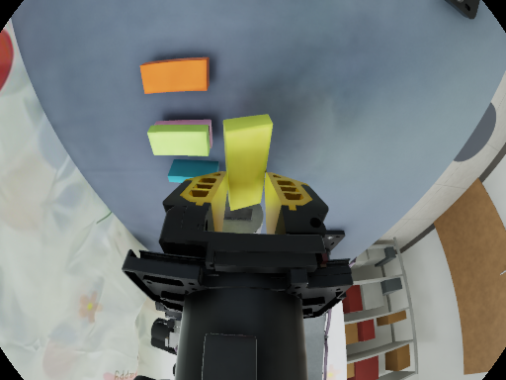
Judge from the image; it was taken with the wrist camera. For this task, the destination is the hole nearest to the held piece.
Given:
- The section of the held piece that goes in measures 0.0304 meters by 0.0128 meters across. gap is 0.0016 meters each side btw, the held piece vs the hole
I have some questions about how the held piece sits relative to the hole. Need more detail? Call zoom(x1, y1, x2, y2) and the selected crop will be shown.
zoom(140, 60, 320, 240)
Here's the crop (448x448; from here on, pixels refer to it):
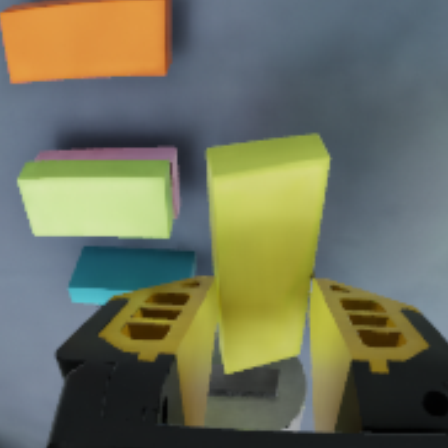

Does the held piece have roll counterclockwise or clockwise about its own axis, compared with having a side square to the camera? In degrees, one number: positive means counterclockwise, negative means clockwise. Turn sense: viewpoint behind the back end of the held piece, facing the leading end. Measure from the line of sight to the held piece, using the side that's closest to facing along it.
18

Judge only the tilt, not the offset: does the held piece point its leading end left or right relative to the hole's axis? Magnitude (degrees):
right, 1 degree

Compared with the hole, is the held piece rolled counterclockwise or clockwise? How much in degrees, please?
counterclockwise, 19 degrees

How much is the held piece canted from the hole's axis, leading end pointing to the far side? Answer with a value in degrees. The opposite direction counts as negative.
4

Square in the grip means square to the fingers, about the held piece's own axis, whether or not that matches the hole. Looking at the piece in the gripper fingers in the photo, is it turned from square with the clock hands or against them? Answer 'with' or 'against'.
against

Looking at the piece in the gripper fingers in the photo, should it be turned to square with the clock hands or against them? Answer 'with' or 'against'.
with

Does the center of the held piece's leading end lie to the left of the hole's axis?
no

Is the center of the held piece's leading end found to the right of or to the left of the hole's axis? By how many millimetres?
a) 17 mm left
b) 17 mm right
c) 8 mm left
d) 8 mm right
d
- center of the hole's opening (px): (239, 382)
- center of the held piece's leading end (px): (260, 352)
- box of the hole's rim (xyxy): [197, 364, 279, 397]
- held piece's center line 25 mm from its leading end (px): (261, 314)
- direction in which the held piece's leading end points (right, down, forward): [-0.06, 0.57, 0.82]
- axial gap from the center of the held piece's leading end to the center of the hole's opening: 22 mm
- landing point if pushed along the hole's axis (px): (258, 382)
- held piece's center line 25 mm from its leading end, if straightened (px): (262, 310)
